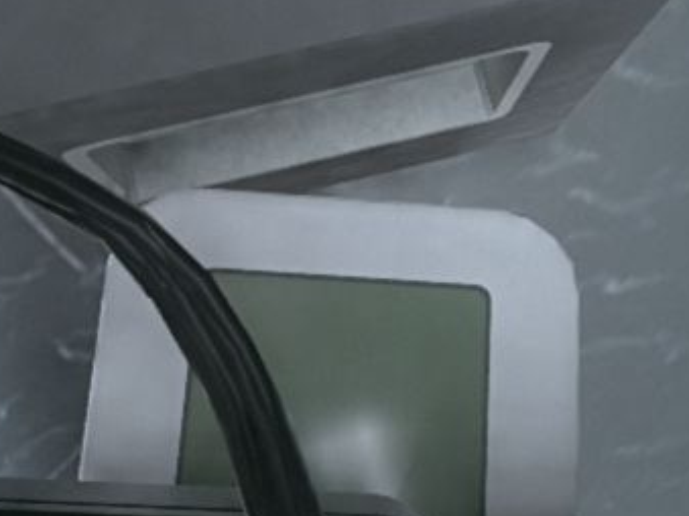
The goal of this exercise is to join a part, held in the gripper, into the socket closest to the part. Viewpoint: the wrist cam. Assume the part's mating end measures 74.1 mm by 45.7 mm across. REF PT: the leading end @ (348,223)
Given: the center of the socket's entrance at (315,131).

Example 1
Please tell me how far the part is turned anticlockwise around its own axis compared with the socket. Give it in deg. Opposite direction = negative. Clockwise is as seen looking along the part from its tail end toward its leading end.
-1

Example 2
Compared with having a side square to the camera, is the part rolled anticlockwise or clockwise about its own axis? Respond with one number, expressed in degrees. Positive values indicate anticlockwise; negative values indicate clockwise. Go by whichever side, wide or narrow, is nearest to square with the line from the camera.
-1

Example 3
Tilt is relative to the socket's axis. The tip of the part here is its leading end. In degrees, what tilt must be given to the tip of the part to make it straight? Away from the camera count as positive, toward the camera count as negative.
-4°

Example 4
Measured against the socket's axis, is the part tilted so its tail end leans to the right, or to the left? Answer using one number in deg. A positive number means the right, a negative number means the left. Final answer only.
-17

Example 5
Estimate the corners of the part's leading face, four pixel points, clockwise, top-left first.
(162,182), (537,208), (494,256), (195,236)

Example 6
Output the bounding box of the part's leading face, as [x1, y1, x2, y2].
[162, 182, 537, 256]

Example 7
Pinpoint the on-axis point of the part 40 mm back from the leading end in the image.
(332,456)

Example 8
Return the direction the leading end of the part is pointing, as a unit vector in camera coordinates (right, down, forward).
[0.05, -0.96, 0.29]

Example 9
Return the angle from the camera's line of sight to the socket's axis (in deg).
76°

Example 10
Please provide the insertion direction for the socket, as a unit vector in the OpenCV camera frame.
[-0.25, -0.95, 0.21]

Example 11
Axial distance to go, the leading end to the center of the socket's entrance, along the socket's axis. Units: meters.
0.0180 m

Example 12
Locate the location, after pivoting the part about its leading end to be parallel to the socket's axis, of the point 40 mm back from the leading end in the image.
(403,448)

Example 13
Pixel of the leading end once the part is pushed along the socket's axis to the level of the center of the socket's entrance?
(325,129)
